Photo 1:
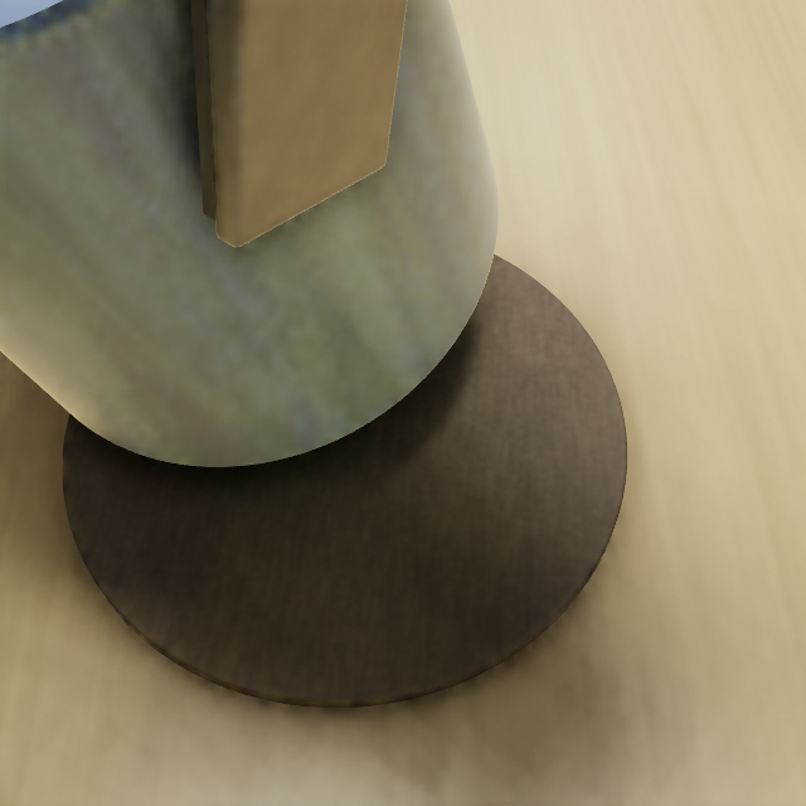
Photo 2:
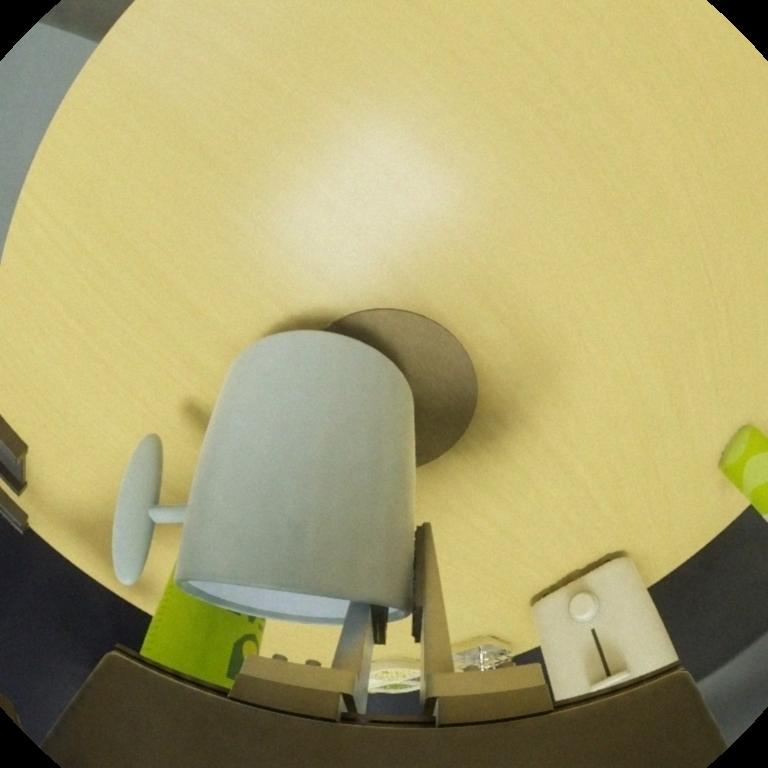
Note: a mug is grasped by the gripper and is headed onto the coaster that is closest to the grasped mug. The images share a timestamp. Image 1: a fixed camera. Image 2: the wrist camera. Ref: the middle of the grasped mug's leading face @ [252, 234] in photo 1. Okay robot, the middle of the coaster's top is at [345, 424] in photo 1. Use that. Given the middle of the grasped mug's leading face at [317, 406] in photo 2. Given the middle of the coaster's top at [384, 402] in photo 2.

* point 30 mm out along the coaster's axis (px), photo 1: [337, 321]
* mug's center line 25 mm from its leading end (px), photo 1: [202, 153]
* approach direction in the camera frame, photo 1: [0.00, 0.56, 0.83]
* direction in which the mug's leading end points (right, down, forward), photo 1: [0.19, 0.37, 0.91]
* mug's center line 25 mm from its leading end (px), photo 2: [310, 450]
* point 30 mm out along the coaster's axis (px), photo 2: [385, 437]
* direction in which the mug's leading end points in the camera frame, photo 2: [-0.01, -0.70, 0.72]
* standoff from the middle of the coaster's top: 19.3 mm
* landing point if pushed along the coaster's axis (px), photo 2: [323, 387]
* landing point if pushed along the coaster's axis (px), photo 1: [263, 302]
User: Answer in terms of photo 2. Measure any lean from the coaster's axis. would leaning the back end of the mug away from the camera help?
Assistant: no
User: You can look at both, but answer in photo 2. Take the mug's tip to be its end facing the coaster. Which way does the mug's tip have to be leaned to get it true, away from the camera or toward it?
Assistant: Away
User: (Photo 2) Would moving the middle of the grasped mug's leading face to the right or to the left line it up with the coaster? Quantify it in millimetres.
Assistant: 33.0 mm right
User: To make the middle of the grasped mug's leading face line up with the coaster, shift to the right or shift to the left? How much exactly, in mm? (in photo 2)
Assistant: 33.0 mm right
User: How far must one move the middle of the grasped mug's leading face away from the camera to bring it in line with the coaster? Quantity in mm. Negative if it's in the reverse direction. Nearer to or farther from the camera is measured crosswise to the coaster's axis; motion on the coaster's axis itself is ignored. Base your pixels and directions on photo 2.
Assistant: +4.8
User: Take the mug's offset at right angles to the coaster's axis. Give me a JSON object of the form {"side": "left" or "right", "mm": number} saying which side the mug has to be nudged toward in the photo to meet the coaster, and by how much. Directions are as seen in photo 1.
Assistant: {"side": "right", "mm": 12.2}
